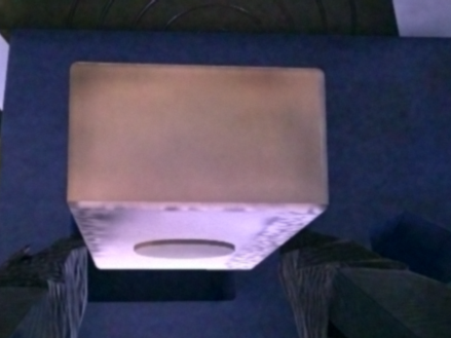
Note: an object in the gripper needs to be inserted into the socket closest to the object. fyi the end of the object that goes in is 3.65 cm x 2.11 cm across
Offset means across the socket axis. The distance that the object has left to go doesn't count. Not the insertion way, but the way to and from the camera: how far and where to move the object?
1.5 mm farther from the camera
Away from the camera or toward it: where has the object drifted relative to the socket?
Toward it
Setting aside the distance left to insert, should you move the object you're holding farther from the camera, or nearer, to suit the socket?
Farther
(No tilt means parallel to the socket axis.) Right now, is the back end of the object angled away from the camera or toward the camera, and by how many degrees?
Toward the camera, 21 degrees
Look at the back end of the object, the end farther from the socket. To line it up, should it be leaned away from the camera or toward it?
Away
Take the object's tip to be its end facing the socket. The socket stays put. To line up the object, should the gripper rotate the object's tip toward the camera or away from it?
Rotate the tip 21° toward the camera.
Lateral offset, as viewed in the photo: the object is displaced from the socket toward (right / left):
Right
